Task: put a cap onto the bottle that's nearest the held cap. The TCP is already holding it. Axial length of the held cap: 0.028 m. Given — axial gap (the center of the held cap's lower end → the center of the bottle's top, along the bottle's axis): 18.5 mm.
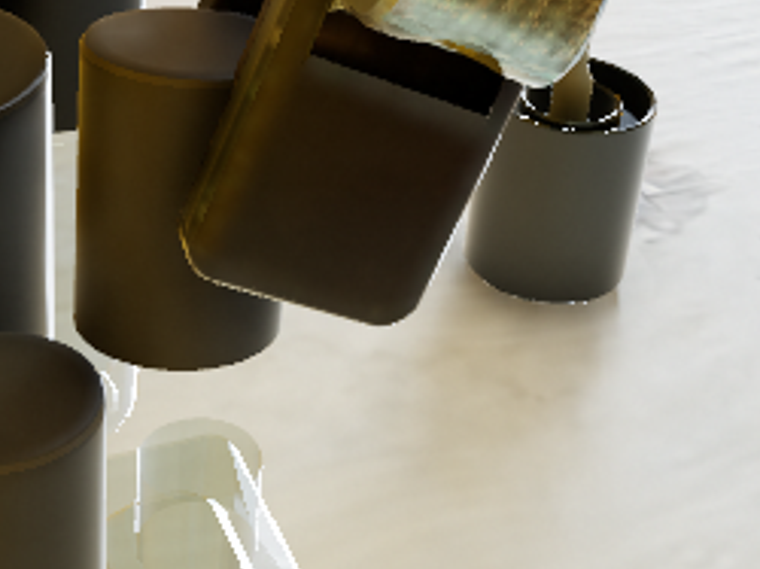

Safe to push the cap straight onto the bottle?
No. Tilt the cap's rear end 7° toward the camera, pivoting on its leading end. Move the cap 3 mm right and 2 mm away from the camera. Then slide it straight on.
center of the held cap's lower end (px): [178, 316]
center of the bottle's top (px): [200, 458]
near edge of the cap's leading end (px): [175, 371]
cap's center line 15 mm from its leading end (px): [186, 170]
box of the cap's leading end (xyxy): [73, 268, 280, 371]
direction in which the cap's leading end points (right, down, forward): [-0.10, 0.92, 0.38]
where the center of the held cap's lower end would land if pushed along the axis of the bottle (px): [173, 468]
